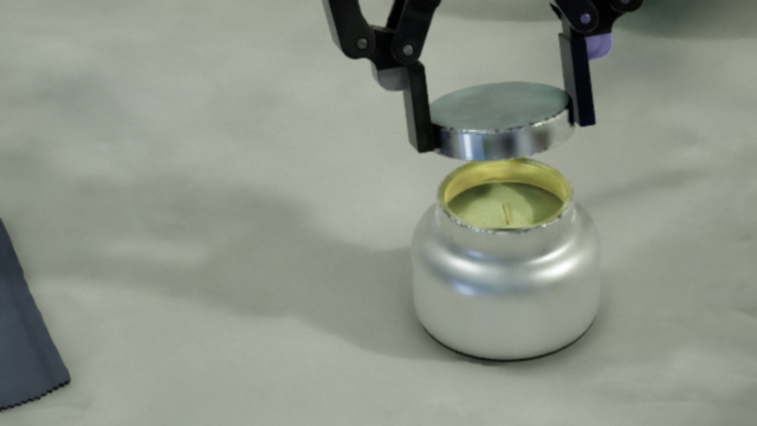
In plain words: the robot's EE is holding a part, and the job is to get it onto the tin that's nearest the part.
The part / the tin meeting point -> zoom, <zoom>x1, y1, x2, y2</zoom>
<zoom>370, 30, 610, 270</zoom>
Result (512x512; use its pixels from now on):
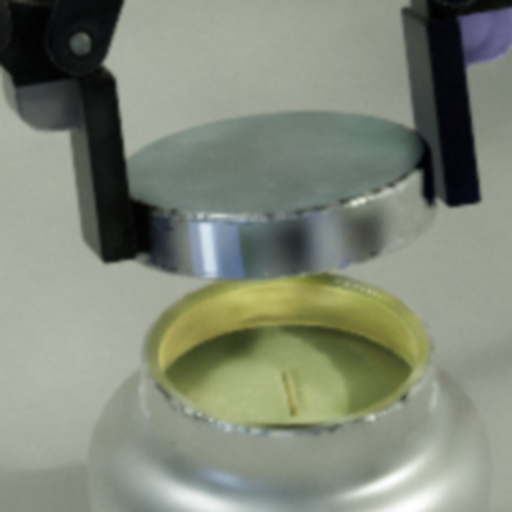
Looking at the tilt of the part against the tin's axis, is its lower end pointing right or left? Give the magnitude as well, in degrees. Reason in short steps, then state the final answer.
Lower end at (277, 225)
10 mm back along its center line: (272, 177)
If it were straight, that would be at (277, 182)
The difference has a component of 4.0 px left
At about 5.07 px/mm, that's 4.0 / 5.07 = 0.8 mm
Its tail end leans asin(0.8 / 10) = 5° that way, so its lower end points right
Answer: 5 degrees right
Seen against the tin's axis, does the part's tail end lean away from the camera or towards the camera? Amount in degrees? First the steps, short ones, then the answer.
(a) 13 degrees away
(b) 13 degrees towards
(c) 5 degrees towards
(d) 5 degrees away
If it were straight, the part would be seen about 57° from end-on
It's seen about 70° from end-on
Its tail end leans 70 - 57 = 13° away from the camera, so its lower end points towards the camera
Answer: a
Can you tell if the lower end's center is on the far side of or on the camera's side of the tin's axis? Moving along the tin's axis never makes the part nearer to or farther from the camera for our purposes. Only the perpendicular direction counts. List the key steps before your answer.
Lower end at (277, 225), tin at (287, 348)
Gap along the axis ≈ 23.3 mm
Pushed straight on, it lands at (278, 322)
Its miss has a component of 25.8 px away from the camera
Scale that way ≈ 2.8 px/mm
Offset = 25.8 / 2.8 = 9.2 mm
Answer: Far side
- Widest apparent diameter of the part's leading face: 319 px
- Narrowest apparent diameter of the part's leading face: 107 px
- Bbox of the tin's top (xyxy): [139, 267, 436, 433]
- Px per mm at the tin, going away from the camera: 2.8
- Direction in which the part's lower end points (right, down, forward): [0.11, 0.93, 0.36]
